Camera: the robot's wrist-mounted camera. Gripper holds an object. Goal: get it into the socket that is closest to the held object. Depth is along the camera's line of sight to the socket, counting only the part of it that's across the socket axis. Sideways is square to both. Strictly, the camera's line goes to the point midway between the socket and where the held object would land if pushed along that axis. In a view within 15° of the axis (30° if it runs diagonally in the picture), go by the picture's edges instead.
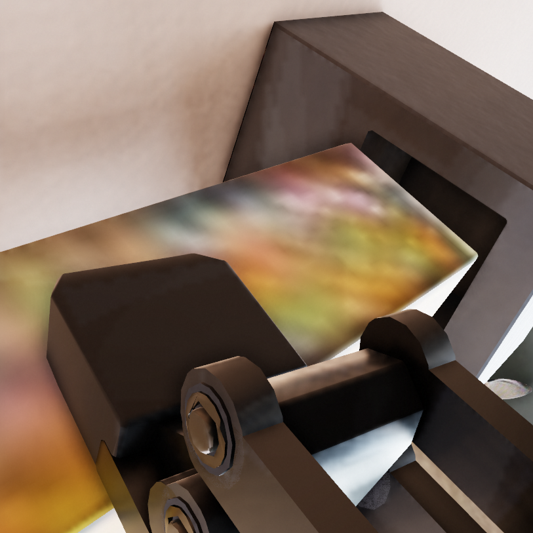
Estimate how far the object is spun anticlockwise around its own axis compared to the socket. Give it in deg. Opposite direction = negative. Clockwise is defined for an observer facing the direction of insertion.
-6

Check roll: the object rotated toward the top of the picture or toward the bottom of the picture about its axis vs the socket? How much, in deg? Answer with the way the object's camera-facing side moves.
6 degrees down

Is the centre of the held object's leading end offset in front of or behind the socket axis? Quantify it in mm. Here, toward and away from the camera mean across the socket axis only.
1 mm behind

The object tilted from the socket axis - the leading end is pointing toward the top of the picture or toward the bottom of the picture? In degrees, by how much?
1 degree down

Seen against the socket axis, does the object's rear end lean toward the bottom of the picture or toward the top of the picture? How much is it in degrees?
1 degree up

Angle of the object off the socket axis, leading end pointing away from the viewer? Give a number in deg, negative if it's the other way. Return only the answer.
-1

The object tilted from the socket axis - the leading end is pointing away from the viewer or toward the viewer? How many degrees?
1 degree toward

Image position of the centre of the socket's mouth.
[397, 248]

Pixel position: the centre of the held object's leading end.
[366, 266]

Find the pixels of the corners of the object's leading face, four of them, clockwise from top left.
[348, 140], [480, 255], [382, 383], [274, 275]

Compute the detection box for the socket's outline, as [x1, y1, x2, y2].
[307, 128, 508, 362]

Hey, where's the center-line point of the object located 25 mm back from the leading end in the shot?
[270, 319]

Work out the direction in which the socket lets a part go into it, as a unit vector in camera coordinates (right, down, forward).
[0.56, -0.28, 0.78]

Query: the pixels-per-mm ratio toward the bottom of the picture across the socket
5.5

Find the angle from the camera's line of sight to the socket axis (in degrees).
35

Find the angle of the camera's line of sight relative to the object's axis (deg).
39

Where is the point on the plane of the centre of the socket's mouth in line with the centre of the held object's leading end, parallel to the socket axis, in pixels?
[395, 249]

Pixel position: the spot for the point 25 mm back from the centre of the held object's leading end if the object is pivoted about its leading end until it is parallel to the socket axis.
[275, 322]

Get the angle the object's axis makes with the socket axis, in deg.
2
